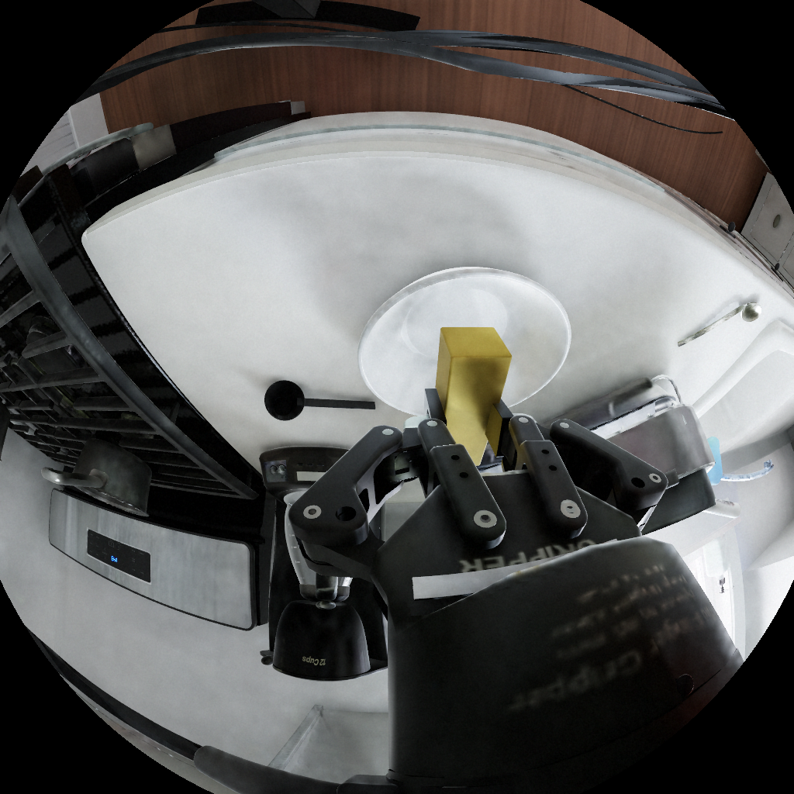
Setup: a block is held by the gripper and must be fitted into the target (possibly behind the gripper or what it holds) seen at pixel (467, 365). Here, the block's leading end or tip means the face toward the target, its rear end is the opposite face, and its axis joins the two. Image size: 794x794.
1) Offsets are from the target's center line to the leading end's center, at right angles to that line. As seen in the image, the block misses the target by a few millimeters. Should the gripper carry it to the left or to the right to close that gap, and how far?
To the right, 8.0 mm
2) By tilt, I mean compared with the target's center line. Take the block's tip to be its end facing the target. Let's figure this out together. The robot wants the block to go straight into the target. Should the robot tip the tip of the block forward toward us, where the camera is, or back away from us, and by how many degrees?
Forward toward us, 13 degrees.
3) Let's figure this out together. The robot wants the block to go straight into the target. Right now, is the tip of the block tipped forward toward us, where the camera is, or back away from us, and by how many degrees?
Back away from us, 13 degrees.
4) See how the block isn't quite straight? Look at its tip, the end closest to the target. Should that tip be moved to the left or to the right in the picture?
Right
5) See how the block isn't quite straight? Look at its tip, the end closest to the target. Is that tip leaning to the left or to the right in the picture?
Left
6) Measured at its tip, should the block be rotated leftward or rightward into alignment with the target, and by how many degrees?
Rightward, 4°
